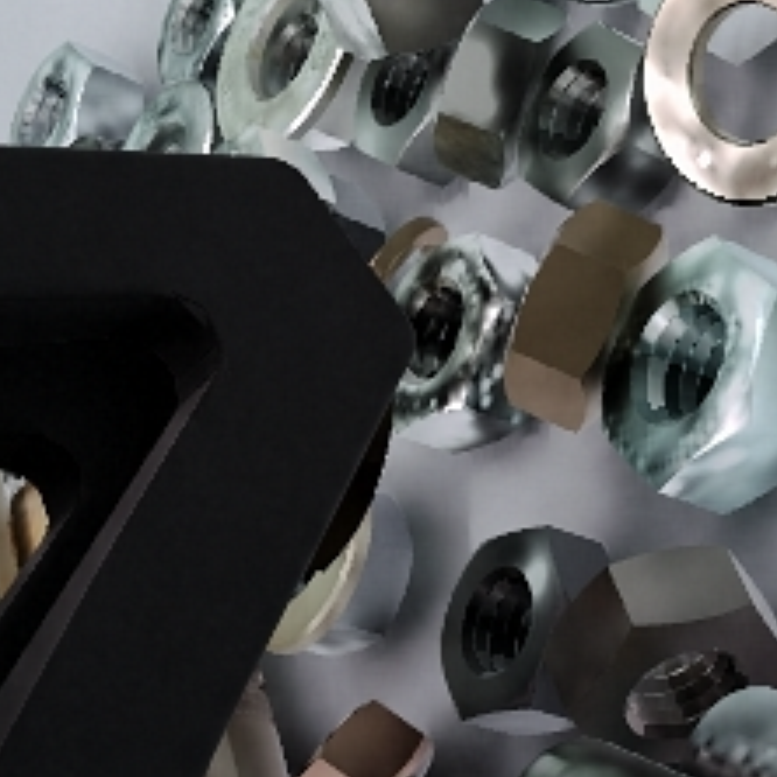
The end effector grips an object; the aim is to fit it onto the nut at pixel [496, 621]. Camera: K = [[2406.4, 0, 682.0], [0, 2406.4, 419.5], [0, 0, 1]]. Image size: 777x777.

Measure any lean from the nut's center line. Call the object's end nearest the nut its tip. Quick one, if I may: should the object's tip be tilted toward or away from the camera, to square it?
Away
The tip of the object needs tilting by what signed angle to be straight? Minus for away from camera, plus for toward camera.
-6°
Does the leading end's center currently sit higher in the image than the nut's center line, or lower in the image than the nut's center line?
Higher
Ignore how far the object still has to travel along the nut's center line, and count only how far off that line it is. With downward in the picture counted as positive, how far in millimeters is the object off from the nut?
-7.6 mm
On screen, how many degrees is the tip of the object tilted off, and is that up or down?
4°, up
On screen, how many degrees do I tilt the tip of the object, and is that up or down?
4°, down
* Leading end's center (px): [337, 449]
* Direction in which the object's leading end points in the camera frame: [0.81, 0.22, 0.54]
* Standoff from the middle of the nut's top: 15.9 mm
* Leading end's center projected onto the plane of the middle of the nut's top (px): [533, 513]
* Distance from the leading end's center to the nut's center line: 7.6 mm
